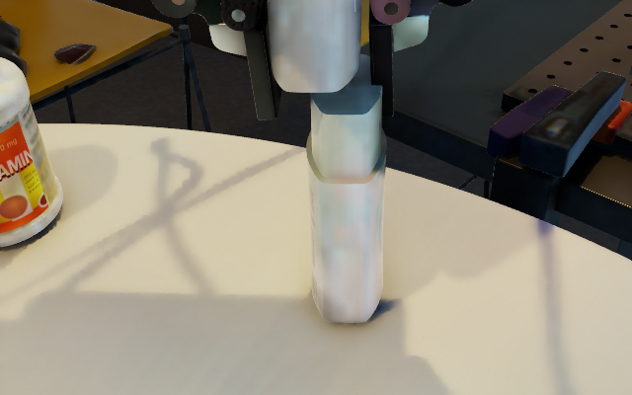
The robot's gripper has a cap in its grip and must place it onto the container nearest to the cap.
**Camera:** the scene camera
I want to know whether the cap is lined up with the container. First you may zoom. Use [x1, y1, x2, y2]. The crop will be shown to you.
[180, 0, 430, 250]
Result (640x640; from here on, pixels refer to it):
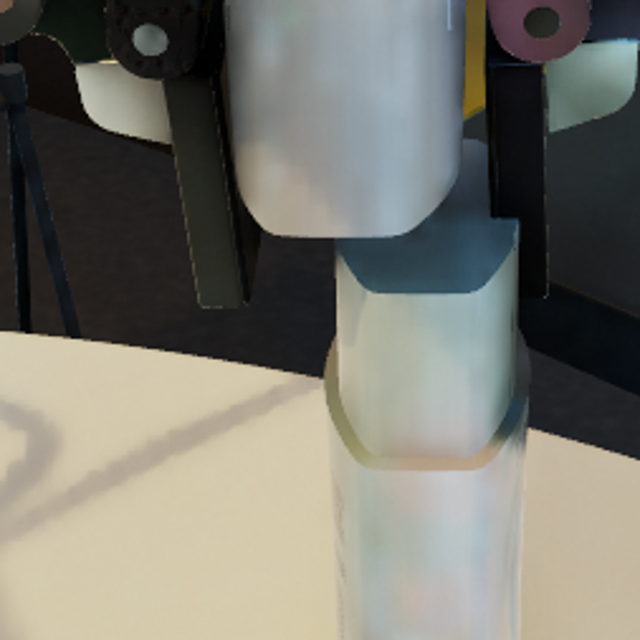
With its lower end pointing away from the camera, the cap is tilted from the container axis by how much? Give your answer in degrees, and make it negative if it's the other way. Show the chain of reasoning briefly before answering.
If it were straight, the cap would be seen about 61° from end-on
It's seen about 66° from end-on
Its rear end leans 66 - 61 = 5° farther from the camera, so its lower end points closer to the camera
Answer: -5
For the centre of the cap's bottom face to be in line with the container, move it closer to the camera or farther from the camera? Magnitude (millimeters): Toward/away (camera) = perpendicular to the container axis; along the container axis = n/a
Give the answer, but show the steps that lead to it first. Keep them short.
Lower end at [349, 160], container at [425, 210]
Gap along the axis ≈ 7.5 mm
Pushed straight on, it lands at [351, 210]
Its miss has a component of 2.2 px farther from the camera
Scale that way ≈ 3.93 px/mm
Offset = 2.2 / 3.93 = 0.6 mm
Answer: 0.6 mm closer
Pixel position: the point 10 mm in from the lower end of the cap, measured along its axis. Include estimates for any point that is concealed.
[347, 86]
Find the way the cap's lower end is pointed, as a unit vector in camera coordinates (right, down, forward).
[0.02, 0.83, 0.56]
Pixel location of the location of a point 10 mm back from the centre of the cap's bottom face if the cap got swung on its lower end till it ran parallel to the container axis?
[346, 90]
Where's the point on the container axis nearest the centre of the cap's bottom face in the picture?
[425, 159]
